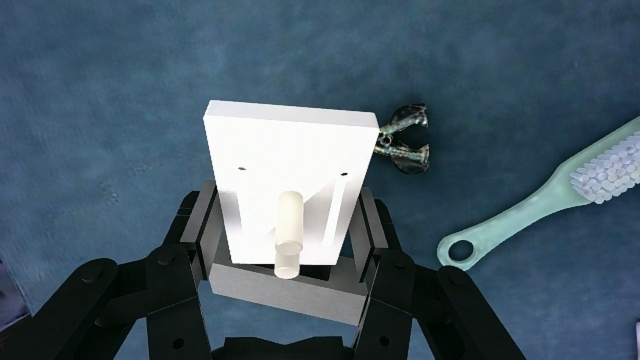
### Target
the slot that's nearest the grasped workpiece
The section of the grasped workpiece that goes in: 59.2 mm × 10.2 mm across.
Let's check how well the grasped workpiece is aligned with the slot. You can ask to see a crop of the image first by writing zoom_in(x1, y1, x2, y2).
zoom_in(130, 40, 400, 310)
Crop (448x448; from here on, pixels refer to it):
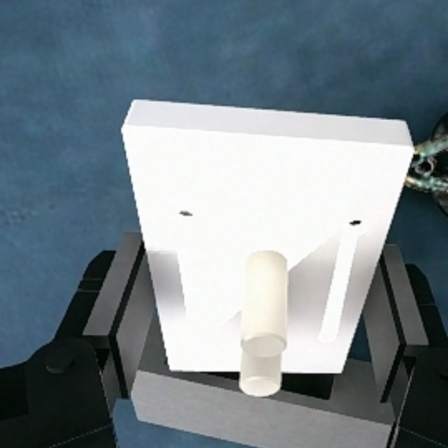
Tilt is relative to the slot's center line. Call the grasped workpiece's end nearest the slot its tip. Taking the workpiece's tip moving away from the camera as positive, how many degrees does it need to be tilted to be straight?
-5°
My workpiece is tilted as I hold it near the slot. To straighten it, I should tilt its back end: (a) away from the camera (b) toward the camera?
a
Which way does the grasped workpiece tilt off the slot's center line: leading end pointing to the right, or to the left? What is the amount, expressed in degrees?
1 degree left
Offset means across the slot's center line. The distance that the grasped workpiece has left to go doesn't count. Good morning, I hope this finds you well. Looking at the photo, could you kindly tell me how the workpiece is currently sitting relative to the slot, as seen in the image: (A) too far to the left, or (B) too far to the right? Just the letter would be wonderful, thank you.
B
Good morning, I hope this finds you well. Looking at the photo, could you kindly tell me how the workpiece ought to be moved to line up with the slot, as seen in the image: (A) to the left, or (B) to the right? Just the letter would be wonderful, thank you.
A
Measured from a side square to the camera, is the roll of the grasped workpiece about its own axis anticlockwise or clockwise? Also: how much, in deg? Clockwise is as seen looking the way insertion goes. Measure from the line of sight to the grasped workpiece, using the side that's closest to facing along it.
1 degree anticlockwise
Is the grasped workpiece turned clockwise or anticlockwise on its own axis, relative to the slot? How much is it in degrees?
13 degrees anticlockwise
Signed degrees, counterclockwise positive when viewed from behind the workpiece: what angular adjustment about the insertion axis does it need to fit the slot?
-13
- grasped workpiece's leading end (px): (257, 359)
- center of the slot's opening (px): (250, 368)
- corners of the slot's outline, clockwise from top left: (176, 337), (336, 371), (331, 401), (163, 364)
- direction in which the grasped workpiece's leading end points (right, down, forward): [-0.12, 0.69, 0.72]
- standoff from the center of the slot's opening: 5.6 mm
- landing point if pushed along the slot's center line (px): (257, 368)
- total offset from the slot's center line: 2.4 mm
